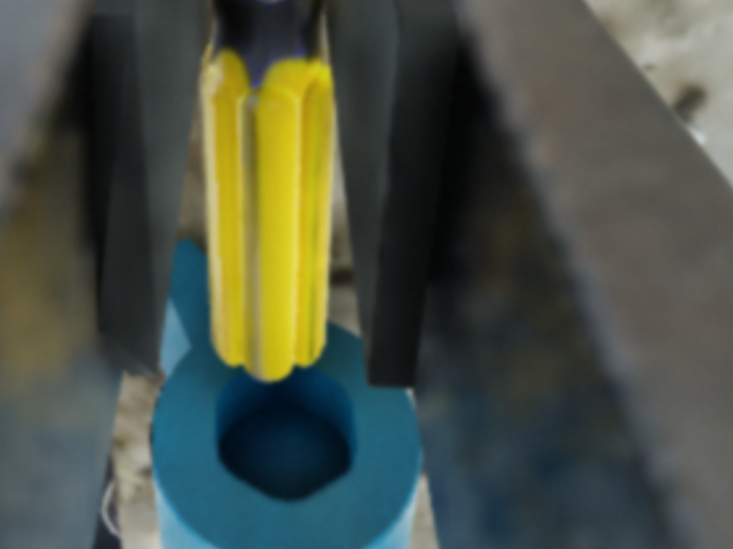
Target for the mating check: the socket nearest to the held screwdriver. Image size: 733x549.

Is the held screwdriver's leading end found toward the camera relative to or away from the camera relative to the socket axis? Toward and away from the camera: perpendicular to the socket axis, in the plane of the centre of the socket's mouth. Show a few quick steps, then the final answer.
Leading end at x=268, y=338, socket at x=285, y=424
Gap along the axis ≈ 3.6 mm
Pushed straight in, it lands at x=268, y=354
Its miss has a component of 69.4 px away from the camera
Scale that way ≈ 6.37 px/mm
Offset = 69.4 / 6.37 = 10.9 mm
Answer: Away

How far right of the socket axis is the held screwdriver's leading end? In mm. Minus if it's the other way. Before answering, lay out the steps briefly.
Leading end at x=268, y=338, socket at x=285, y=424
Gap along the axis ≈ 3.6 mm
Pushed straight in, it lands at x=268, y=354
Its miss has a component of 17.7 px left
Scale that way ≈ 7.0 px/mm
Offset = 17.7 / 7.0 = 2.5 mm
Answer: -2.5

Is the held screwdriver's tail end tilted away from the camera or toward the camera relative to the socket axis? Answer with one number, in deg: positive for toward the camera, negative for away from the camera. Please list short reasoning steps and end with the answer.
Leading end at x=268, y=338
50 mm back along its center line: x=266, y=47
If it were straight, that would be at x=268, y=58
The difference has a component of 11.5 px away from the camera
At about 4.82 px/mm, that's 11.5 / 4.82 = 2.4 mm
Its tail end leans asin(2.4 / 50) = 3° that way, so its leading end points toward the camera
Answer: -3

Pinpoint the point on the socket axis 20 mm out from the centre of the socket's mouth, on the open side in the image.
x=286, y=327
